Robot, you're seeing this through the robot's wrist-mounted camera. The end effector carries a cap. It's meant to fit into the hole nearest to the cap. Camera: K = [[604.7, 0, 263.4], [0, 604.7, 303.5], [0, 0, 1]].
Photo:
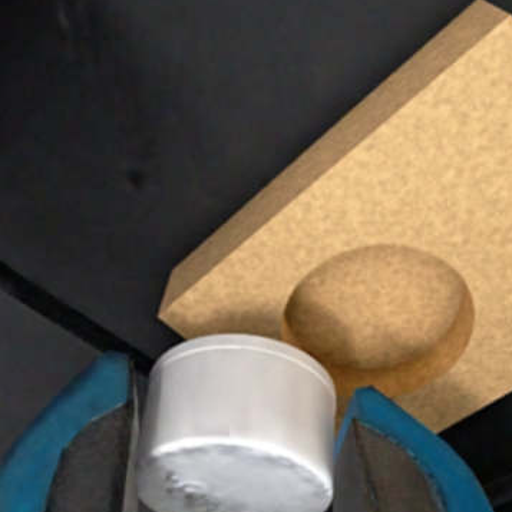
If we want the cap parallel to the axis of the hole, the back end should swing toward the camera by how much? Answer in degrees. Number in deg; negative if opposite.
12
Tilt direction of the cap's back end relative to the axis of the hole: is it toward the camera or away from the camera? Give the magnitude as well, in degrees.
Away, 12°
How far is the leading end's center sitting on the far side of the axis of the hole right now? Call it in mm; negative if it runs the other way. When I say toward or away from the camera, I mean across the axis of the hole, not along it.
6
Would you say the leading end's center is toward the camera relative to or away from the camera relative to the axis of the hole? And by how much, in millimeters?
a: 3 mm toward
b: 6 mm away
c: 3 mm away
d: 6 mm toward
b
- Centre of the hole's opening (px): [376, 328]
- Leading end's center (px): [242, 394]
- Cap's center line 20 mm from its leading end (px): [232, 478]
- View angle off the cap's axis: 55°
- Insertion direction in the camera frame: [0.04, -0.55, 0.83]
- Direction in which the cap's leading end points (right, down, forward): [0.07, -0.72, 0.69]
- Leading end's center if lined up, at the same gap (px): [384, 367]
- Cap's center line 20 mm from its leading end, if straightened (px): [234, 465]
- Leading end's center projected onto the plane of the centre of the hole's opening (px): [246, 354]
